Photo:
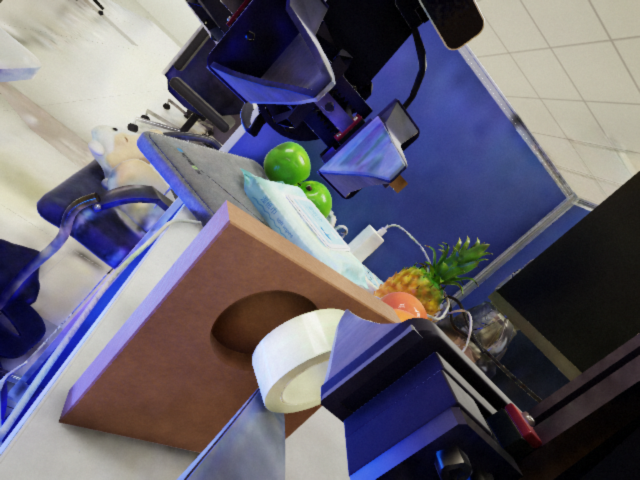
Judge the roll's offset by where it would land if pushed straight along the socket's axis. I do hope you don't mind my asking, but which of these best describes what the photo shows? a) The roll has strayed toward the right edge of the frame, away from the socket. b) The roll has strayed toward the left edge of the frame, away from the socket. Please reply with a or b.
a
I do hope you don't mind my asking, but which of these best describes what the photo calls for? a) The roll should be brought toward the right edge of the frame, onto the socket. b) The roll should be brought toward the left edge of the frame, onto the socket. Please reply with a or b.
b
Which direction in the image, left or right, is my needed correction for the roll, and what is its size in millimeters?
Left, 14.1 mm
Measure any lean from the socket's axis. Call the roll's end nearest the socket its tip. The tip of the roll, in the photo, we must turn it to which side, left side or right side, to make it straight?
right
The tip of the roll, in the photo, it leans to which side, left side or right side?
left
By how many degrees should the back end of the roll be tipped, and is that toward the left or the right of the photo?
7°, toward the left.
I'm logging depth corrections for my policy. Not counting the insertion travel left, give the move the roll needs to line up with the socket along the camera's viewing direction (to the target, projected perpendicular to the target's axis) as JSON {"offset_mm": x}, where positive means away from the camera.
{"offset_mm": 0.9}
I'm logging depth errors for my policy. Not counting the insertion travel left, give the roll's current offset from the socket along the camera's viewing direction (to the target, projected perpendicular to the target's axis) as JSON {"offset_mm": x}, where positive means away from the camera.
{"offset_mm": -0.9}
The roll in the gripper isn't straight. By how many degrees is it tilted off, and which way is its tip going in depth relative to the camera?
13°, tip toward the camera
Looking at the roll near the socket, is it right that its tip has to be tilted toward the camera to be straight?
No
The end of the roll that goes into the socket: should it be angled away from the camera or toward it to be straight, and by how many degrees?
Away from the camera, 13°
